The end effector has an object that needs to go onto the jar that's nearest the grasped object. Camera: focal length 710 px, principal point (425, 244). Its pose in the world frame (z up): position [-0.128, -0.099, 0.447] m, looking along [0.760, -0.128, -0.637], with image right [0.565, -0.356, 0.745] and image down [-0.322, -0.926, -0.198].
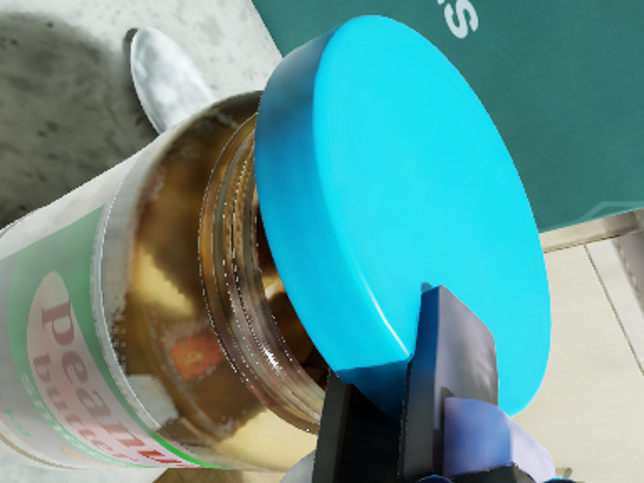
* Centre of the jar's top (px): (388, 249)
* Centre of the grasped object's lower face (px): (401, 230)
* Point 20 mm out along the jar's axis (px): (449, 233)
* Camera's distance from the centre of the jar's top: 18.0 cm
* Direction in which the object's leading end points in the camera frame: [-0.82, 0.32, 0.47]
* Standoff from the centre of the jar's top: 11 mm
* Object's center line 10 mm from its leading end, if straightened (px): (432, 221)
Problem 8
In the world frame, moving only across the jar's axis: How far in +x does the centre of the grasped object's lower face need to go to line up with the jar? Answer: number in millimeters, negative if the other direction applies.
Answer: 6
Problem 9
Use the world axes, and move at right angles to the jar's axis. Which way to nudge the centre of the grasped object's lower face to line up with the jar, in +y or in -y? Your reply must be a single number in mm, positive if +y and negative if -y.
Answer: -5
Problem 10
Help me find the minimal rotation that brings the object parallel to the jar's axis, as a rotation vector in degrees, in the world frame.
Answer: [3, -12, 0]
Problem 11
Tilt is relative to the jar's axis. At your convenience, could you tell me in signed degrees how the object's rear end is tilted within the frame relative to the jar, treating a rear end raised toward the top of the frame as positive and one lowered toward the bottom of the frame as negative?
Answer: +5°
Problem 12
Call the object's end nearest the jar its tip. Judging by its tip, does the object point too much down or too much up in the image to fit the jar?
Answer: down
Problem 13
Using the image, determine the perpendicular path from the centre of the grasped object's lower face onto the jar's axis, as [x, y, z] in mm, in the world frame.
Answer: [6.0, -4.5, 0.0]
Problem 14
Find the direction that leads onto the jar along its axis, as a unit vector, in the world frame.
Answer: [0.00, 0.00, -1.00]
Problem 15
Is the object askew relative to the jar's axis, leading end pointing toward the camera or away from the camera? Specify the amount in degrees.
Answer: Toward, 11 degrees
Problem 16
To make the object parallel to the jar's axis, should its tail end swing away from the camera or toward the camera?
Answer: Toward
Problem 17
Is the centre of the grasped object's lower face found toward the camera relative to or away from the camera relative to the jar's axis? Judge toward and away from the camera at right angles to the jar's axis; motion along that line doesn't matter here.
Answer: Toward
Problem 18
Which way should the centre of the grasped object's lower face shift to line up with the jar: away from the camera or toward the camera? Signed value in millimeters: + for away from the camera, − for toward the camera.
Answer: 7
